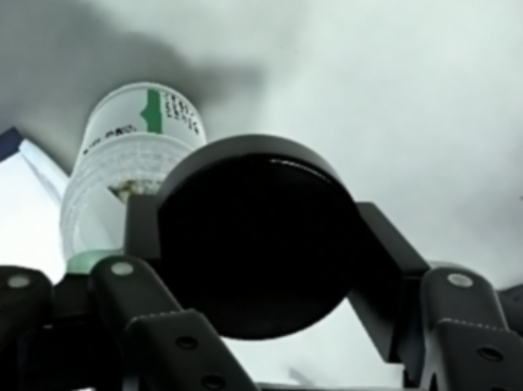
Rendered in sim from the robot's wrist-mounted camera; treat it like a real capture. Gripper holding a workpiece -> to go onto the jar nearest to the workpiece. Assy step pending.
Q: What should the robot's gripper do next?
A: Swing the workpiece's tail end 4° nearer to the camera, pivoting on its leading end. Shift the workpiece 27 mm to the left and 4 mm further from the camera. Then slide it straight on.
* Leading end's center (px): (248, 228)
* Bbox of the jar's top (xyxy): [61, 168, 224, 317]
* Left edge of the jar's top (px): (62, 257)
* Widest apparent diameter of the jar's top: 163 px
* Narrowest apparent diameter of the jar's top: 148 px
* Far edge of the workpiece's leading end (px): (259, 311)
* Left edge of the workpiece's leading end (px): (149, 241)
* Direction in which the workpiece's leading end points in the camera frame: [0.06, -0.38, 0.92]
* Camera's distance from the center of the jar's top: 17.6 cm
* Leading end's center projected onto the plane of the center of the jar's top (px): (245, 217)
